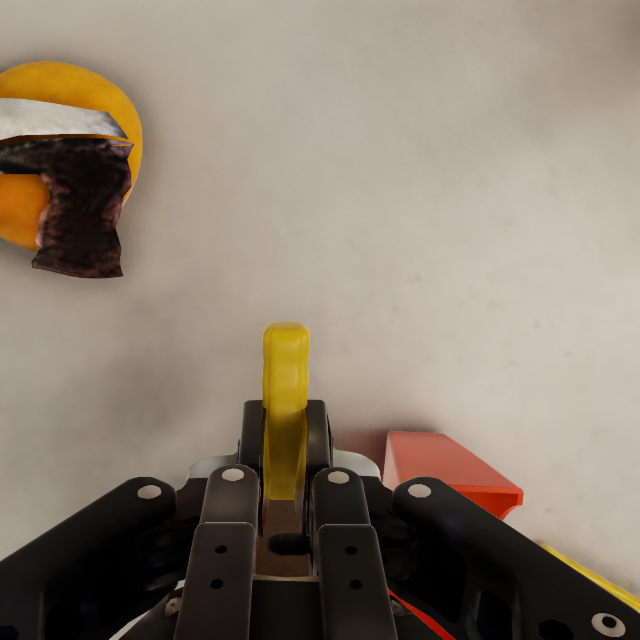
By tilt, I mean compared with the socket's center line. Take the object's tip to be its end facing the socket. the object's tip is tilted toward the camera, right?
no

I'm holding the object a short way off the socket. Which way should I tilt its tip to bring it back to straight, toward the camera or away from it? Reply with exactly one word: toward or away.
toward

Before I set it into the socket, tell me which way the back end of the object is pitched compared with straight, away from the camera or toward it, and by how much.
Toward the camera by 6°

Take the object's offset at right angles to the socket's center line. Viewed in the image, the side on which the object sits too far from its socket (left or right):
Left

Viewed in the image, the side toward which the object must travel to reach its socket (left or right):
Right

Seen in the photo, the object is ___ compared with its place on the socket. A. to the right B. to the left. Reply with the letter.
B
